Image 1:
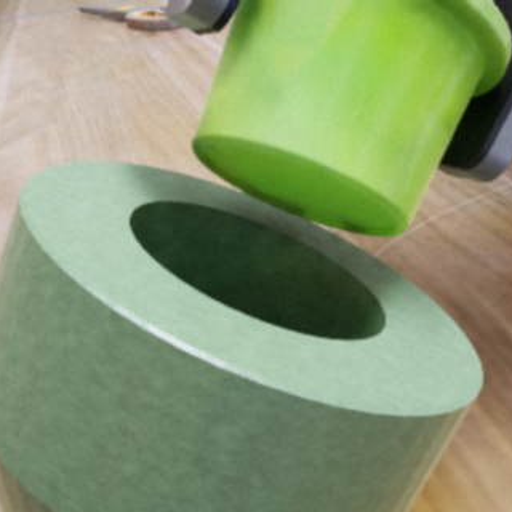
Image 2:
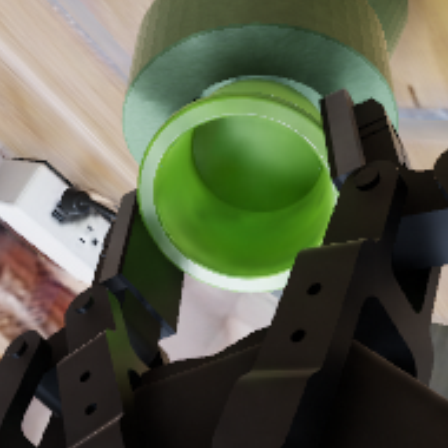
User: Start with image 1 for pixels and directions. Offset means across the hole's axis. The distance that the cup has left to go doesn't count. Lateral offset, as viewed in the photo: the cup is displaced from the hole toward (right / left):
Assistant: Right
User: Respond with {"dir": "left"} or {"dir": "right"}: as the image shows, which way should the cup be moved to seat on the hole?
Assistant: {"dir": "left"}
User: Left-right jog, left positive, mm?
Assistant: 0.7 mm
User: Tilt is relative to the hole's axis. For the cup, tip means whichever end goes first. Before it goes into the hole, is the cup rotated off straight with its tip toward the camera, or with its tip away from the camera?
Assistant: It's rotated with its tip toward the camera.
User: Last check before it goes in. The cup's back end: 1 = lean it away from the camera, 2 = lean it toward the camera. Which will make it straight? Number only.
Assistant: 2
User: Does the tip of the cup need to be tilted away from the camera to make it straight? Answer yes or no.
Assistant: yes
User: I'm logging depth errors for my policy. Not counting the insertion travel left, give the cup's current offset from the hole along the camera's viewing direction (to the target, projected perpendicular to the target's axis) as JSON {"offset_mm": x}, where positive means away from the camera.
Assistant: {"offset_mm": 7.6}
